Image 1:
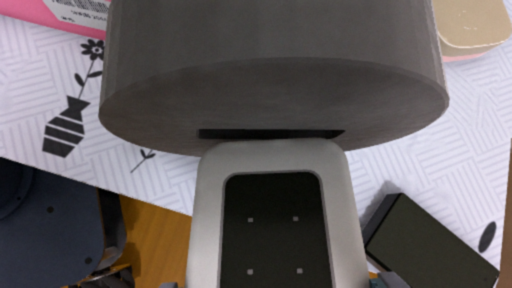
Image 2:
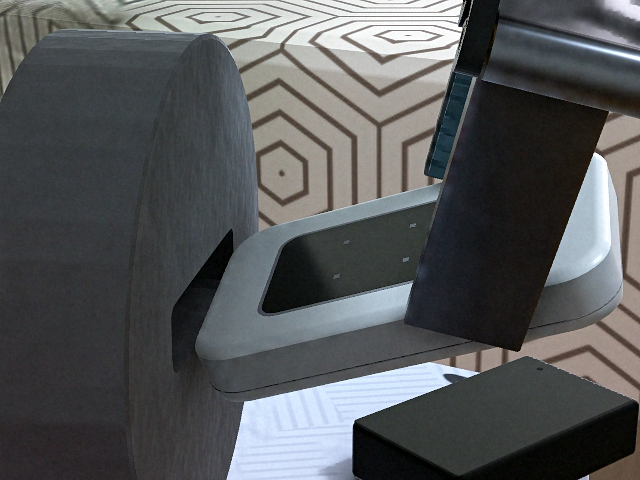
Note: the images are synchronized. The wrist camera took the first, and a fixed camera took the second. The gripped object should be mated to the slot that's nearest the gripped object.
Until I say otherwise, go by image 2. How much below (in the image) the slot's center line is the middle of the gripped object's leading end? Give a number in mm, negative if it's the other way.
+4.7
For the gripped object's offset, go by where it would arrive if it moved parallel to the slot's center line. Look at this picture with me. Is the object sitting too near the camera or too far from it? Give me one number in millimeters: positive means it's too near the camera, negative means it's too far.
-3.3 mm
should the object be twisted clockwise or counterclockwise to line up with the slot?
clockwise
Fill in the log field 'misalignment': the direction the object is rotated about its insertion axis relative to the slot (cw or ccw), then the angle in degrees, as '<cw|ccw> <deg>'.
ccw 11
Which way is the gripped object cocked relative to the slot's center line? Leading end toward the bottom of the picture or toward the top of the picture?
Down
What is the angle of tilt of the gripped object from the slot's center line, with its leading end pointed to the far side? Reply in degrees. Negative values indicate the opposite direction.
+11
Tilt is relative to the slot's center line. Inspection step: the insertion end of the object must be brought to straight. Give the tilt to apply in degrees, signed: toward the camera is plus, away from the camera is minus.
11°
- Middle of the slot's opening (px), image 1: (269, 134)
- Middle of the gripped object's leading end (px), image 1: (271, 146)
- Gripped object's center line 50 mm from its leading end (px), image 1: (275, 279)
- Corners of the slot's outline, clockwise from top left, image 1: (193, 128), (348, 129), (332, 139), (197, 139)
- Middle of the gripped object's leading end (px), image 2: (222, 317)
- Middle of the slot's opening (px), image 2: (205, 296)
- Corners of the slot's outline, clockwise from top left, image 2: (233, 224), (234, 285), (173, 379), (170, 309)
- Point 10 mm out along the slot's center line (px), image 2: (247, 299)
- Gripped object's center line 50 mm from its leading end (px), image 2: (425, 268)
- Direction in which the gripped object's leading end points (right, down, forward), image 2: [-0.92, 0.23, 0.31]
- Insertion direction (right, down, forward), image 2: [-0.99, -0.06, 0.16]
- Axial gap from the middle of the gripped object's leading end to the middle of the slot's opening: 3.6 mm
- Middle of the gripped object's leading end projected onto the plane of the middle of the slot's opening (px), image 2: (207, 316)
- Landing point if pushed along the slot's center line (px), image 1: (270, 138)
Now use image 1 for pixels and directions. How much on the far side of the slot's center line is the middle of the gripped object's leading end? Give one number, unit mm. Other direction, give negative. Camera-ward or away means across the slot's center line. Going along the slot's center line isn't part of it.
+5.7
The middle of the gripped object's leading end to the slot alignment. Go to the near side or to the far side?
Near side
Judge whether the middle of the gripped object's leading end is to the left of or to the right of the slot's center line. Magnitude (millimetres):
Right, 0.3 mm
